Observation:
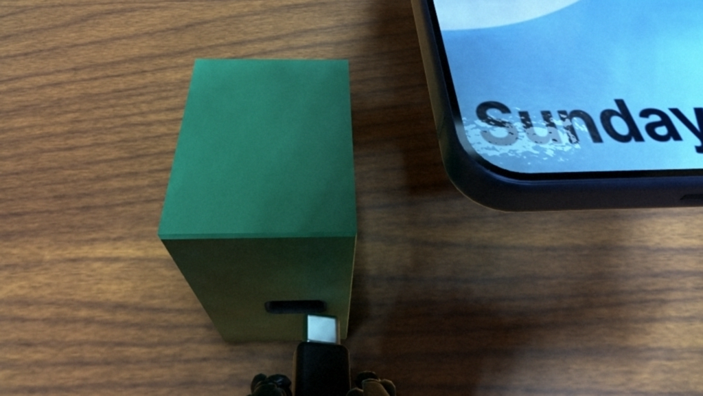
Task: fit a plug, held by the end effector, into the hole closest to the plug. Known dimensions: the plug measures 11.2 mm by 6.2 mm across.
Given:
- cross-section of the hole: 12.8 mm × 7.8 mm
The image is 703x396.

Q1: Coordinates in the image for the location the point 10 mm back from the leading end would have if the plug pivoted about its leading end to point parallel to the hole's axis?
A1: (321, 361)
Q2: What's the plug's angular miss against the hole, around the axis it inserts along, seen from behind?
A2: 15 degrees clockwise
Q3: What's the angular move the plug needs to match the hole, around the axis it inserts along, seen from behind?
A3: 15 degrees counterclockwise
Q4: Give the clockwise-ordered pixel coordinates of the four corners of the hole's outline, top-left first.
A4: (265, 301), (323, 300), (324, 312), (269, 313)
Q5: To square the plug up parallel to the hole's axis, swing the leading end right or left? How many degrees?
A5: 0°
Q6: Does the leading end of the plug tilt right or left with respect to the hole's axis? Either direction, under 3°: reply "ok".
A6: ok
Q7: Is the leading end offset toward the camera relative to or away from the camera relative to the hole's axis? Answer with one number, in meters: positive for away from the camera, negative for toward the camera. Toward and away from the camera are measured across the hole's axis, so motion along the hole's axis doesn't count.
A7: -0.0017
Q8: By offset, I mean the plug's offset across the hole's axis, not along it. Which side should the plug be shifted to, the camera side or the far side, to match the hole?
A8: The far side, 1.7 mm.
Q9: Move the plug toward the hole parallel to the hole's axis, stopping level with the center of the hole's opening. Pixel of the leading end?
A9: (321, 304)
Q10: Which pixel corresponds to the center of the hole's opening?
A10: (296, 307)
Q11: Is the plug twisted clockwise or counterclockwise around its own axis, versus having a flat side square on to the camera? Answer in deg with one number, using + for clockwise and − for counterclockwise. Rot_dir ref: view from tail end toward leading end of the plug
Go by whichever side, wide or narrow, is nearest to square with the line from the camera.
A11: +14
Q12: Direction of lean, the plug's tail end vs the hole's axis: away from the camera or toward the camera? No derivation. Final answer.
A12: Toward
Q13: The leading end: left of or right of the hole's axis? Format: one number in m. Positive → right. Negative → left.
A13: +0.0057
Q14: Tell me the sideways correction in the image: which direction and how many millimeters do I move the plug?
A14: Left, 5.7 mm
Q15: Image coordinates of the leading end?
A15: (321, 315)
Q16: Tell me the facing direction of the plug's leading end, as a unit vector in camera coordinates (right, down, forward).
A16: [-0.05, -0.72, 0.69]
